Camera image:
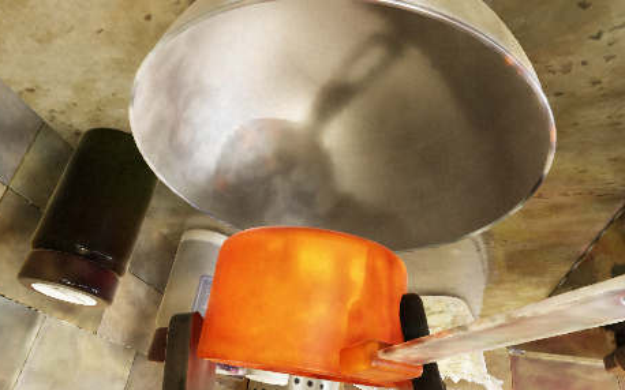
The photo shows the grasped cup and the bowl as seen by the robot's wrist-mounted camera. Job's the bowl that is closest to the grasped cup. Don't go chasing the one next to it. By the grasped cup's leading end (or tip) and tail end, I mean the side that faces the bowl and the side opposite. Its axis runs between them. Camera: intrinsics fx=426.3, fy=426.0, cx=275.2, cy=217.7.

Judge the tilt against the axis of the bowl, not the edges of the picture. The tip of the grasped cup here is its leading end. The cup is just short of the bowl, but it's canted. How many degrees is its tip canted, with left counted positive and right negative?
+2°
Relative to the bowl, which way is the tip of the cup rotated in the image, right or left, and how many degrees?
Left, 2 degrees
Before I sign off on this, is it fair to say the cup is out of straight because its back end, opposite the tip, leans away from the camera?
Yes
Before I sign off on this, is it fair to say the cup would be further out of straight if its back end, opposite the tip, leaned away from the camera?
Yes
